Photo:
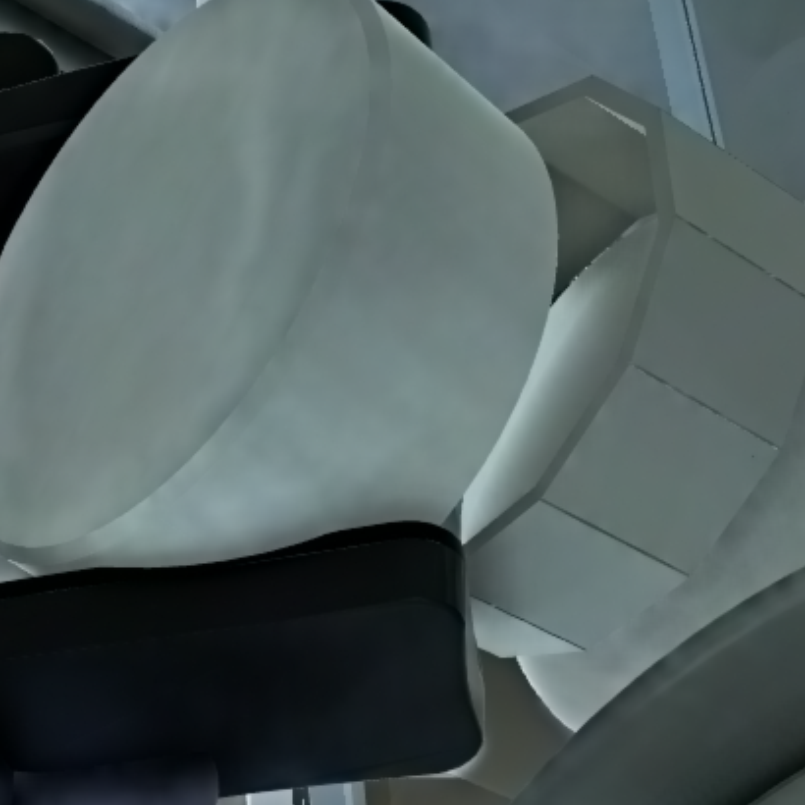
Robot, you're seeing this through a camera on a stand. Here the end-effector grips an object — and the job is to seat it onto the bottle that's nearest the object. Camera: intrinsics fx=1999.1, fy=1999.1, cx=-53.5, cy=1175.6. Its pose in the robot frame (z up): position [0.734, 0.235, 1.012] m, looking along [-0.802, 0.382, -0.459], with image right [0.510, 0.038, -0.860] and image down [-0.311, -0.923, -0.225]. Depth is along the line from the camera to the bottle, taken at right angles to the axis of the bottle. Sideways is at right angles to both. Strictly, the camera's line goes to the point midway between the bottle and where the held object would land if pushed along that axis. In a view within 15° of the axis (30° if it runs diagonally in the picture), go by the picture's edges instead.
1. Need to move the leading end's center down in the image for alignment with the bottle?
No
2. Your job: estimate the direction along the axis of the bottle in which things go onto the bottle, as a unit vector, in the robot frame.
[0.00, 0.00, -1.00]
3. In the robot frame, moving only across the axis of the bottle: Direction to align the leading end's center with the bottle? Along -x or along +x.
+x
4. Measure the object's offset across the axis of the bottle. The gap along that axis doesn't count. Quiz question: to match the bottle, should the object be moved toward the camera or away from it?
Toward it
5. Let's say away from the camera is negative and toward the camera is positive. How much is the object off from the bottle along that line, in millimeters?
-4.4 mm
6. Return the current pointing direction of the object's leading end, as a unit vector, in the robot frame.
[-0.14, 0.01, -0.99]
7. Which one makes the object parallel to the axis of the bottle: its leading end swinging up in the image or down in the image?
Up
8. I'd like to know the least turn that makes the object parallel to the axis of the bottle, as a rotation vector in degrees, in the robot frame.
[0, -8, 0]
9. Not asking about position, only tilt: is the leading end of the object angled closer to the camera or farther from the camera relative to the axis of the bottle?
Farther
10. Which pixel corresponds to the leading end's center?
(314,394)
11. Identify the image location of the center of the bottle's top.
(468,342)
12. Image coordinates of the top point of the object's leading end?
(495,114)
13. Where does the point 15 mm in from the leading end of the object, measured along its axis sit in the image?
(174,293)
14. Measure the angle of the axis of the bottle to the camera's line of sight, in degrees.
58.1°
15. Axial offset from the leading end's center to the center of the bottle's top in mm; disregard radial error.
7.0 mm
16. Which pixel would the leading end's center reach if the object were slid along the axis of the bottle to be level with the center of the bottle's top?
(384,431)
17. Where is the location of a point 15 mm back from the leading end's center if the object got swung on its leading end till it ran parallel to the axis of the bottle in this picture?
(154,311)
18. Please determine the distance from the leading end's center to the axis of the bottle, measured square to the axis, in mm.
9.3 mm
